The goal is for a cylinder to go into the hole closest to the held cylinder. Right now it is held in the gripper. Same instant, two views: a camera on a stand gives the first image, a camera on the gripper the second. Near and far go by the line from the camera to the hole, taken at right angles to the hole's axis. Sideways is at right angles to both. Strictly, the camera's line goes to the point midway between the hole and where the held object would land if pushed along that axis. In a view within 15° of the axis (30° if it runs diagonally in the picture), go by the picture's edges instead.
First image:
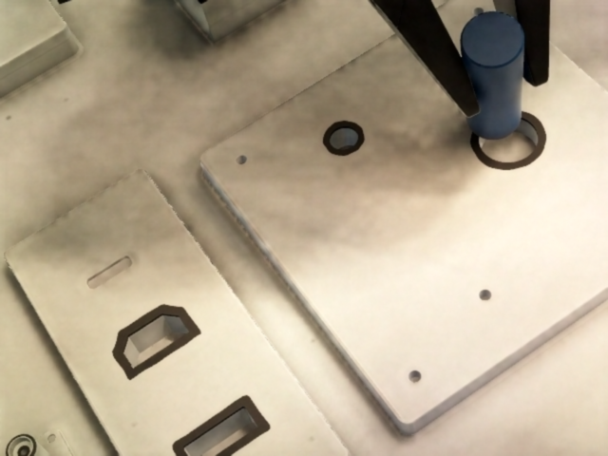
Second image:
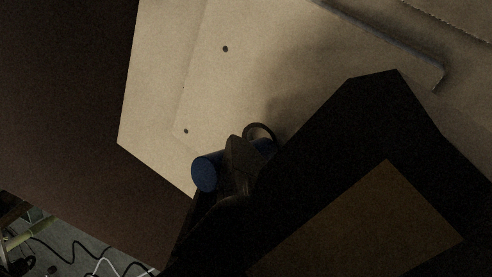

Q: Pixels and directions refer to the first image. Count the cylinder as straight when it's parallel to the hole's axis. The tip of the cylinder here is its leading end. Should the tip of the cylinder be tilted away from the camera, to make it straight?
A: No
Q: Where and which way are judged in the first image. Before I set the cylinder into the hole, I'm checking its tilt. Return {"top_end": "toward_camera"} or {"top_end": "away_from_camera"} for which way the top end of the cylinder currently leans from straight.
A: {"top_end": "toward_camera"}
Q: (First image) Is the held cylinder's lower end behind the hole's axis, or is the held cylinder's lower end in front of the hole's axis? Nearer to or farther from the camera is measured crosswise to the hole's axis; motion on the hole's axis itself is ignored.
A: Behind
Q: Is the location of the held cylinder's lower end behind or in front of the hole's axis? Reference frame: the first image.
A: Behind
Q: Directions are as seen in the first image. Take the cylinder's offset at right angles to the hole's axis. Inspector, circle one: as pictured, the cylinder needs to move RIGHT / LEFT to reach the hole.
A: Right
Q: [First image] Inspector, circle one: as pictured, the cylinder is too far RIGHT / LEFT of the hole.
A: Left
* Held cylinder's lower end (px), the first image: (493, 115)
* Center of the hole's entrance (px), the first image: (508, 138)
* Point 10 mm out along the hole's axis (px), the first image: (507, 117)
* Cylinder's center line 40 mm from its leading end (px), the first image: (492, 54)
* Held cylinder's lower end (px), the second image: (266, 151)
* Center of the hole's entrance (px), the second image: (259, 141)
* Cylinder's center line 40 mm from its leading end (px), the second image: (217, 169)
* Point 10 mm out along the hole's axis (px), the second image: (250, 149)
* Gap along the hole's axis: 4.3 mm
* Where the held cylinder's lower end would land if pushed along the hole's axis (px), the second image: (269, 148)
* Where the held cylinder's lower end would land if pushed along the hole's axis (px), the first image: (493, 124)
